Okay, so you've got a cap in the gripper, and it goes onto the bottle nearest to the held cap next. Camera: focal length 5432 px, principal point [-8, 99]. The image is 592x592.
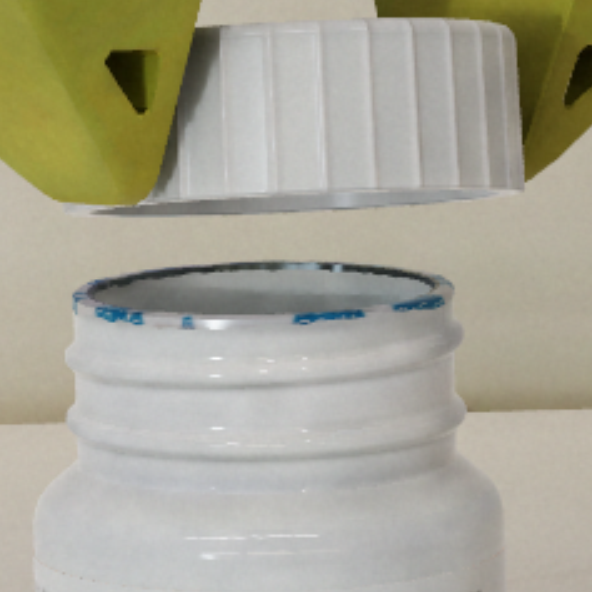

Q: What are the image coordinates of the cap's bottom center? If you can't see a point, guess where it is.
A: [294, 203]
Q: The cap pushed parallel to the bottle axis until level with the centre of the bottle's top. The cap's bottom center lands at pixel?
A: [296, 294]
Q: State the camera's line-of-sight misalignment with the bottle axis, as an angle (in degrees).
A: 81
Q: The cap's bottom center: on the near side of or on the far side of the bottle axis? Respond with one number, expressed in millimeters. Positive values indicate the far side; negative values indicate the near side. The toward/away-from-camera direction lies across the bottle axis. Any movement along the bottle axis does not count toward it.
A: -5
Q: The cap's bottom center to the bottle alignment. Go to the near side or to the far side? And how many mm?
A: 5 mm to the far side
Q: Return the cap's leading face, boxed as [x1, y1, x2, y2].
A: [66, 188, 524, 218]
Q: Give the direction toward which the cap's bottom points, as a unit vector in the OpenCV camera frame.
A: [0.05, 1.00, -0.06]
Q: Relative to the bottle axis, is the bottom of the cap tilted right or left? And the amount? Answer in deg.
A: 1 degree right
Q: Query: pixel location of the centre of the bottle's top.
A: [263, 287]
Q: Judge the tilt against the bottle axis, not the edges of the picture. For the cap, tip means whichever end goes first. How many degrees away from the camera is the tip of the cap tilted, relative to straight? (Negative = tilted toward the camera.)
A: -10°
